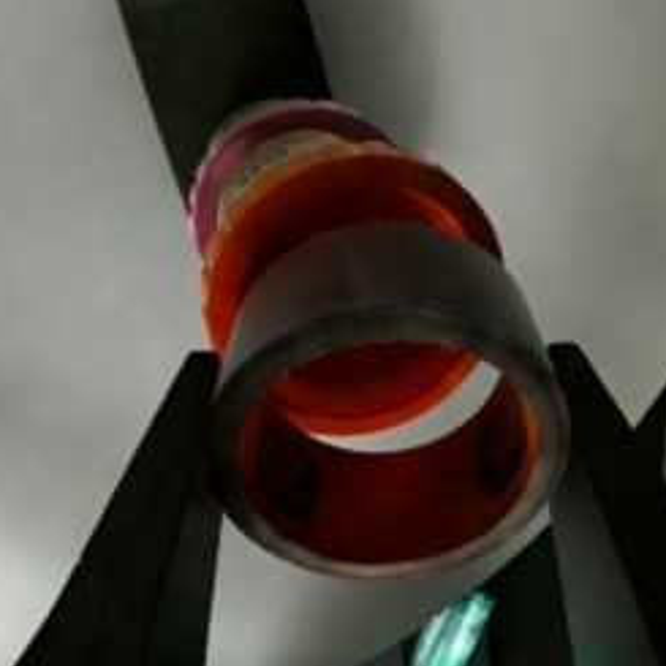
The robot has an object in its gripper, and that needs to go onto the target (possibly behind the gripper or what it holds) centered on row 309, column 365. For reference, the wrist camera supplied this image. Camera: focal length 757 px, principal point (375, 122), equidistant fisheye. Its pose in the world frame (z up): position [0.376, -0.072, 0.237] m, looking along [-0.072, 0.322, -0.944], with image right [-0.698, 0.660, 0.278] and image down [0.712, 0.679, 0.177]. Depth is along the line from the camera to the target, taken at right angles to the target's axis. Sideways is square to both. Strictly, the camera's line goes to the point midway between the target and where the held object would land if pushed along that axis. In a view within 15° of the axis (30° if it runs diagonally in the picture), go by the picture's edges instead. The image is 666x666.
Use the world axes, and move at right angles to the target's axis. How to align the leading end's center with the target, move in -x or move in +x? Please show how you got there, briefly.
Move right ≈ 1.8 mm, along [-0.97, 0.25, 0.00]
Move away from the camera ≈ -4.9 mm, along [0.25, 0.97, 0.00]
x: 1.8 × -0.97 + -4.9 × 0.25 = -3.0 mm
Final answer: -x
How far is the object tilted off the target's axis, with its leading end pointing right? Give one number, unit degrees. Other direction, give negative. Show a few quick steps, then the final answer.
Leading end at (383, 358)
20 mm back along its center line: (389, 439)
If it were straight, that would be at (427, 426)
The difference has a component of 38.9 px left
At about 7.67 px/mm, that's 38.9 / 7.67 = 5.1 mm
Its rear end leans asin(5.1 / 20) = 15° that way, so its leading end points right
Final answer: +15
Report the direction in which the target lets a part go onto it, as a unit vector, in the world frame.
[0.00, 0.00, -1.00]
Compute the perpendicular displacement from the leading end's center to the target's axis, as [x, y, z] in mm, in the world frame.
[-3.0, -4.3, 0.0]
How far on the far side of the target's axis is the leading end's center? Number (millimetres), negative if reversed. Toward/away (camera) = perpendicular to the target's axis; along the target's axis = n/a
+4.9
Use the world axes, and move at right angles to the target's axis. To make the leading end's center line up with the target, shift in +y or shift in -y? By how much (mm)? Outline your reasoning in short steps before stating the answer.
Move right ≈ 1.8 mm, along [-0.97, 0.25, 0.00]
Move away from the camera ≈ -4.9 mm, along [0.25, 0.97, 0.00]
y: 1.8 × 0.25 + -4.9 × 0.97 = -4.3 mm
Final answer: -y, 4.3 mm
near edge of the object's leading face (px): (306, 235)
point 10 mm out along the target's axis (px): (383, 336)
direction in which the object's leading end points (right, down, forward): [-0.03, -0.26, 0.97]
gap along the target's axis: 7.3 mm
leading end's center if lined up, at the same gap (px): (378, 328)
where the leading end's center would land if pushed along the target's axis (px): (370, 337)
